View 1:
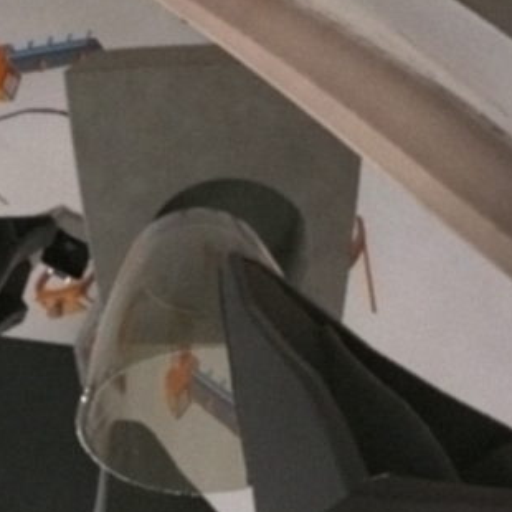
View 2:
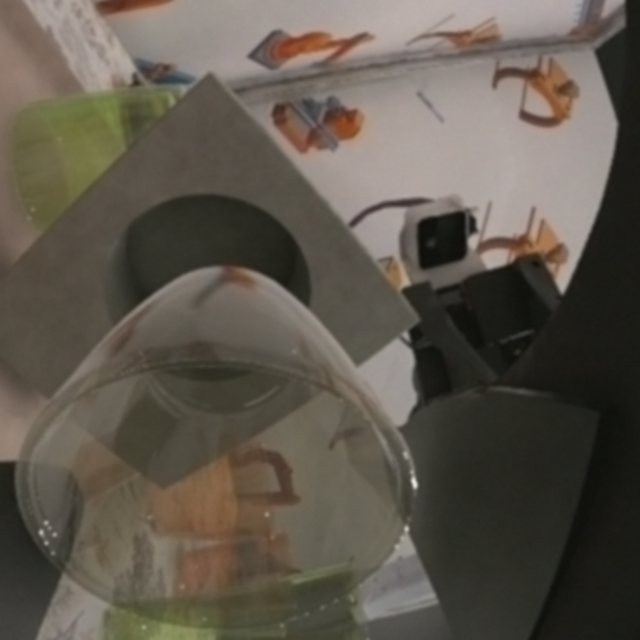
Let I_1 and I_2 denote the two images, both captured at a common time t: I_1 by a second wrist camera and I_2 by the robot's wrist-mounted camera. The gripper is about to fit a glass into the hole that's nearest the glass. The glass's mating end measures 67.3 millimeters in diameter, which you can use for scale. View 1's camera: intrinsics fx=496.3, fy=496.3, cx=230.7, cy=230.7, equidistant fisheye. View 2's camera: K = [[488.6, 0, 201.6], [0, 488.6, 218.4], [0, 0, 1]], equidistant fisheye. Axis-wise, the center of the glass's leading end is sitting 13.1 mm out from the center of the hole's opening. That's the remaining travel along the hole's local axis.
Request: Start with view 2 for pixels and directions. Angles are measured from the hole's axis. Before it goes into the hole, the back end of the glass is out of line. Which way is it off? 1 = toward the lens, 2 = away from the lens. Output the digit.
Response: 1
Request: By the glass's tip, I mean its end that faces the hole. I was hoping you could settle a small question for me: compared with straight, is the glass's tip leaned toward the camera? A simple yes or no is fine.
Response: No
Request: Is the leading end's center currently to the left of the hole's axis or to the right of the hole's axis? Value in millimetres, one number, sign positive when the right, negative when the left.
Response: 6.7
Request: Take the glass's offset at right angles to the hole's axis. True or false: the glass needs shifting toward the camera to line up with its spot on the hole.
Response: True
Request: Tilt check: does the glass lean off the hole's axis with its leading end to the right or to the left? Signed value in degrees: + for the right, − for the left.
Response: 1
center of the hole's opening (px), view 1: [228, 255]
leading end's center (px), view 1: [197, 266]
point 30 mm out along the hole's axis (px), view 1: [229, 298]
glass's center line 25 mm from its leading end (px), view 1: [200, 308]
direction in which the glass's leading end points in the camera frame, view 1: [-0.09, -0.54, 0.84]
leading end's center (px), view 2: [223, 346]
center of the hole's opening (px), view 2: [206, 296]
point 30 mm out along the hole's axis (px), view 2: [201, 342]
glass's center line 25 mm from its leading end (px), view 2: [221, 385]
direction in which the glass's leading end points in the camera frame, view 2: [0.06, -0.20, 0.98]
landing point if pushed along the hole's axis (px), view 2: [224, 326]
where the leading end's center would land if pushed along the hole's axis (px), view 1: [198, 249]
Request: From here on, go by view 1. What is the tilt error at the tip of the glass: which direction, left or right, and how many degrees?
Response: Left, 4°
